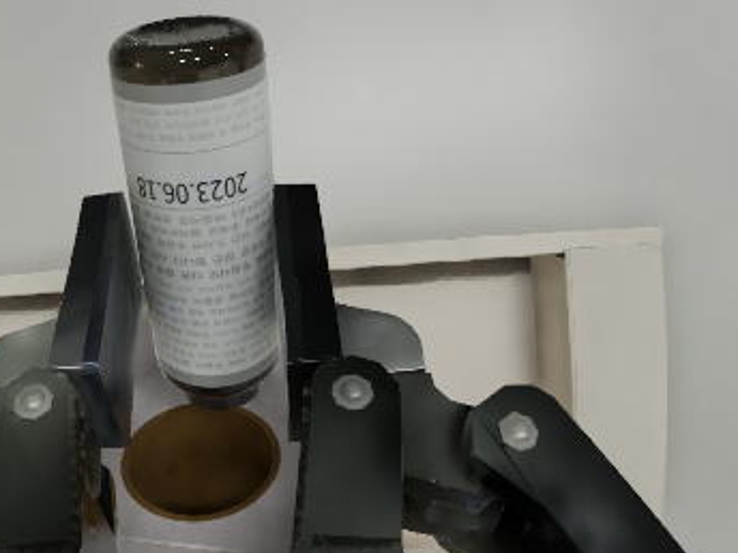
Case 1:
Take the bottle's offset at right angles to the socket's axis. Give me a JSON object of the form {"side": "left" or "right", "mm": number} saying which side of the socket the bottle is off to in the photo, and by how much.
{"side": "right", "mm": 6.4}
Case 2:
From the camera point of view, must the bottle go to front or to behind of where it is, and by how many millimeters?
To front, 8.2 mm
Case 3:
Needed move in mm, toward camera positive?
8.2 mm
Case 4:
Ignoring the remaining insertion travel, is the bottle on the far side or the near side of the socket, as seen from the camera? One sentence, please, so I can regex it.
It is on the far side.
